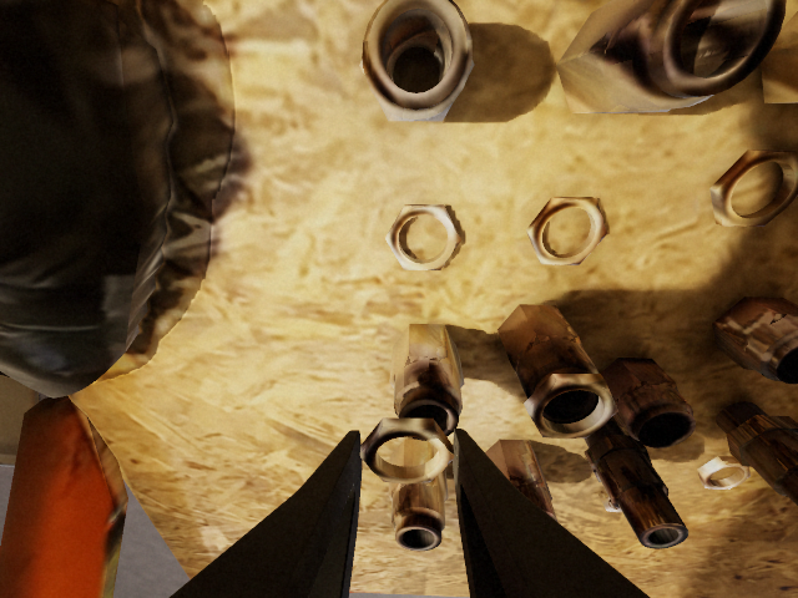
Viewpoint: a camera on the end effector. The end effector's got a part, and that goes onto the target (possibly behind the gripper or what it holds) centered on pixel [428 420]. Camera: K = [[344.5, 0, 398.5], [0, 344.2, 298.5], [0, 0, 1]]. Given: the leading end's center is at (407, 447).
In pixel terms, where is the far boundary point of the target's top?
(428, 441)
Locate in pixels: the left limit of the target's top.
(398, 420)
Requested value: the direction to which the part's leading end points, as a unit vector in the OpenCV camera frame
[0.01, -0.49, 0.87]
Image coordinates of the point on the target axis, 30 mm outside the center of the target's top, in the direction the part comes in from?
(432, 505)
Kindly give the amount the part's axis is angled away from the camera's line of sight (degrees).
52°
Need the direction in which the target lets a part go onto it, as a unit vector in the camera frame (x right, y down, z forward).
[0.04, -0.46, 0.89]
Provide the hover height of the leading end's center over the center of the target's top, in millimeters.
14.8 mm
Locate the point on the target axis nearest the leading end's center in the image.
(430, 457)
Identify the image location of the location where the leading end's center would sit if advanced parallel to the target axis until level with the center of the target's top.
(408, 410)
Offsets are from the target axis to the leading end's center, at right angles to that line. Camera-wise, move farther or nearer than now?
Farther
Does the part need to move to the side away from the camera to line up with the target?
Yes
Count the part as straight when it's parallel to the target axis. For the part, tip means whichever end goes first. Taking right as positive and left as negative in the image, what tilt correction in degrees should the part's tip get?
2°
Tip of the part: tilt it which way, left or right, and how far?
2° to the right
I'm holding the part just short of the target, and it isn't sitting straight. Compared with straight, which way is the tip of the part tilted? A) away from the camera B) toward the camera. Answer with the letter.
B
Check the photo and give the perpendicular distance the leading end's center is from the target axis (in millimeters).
8.4 mm
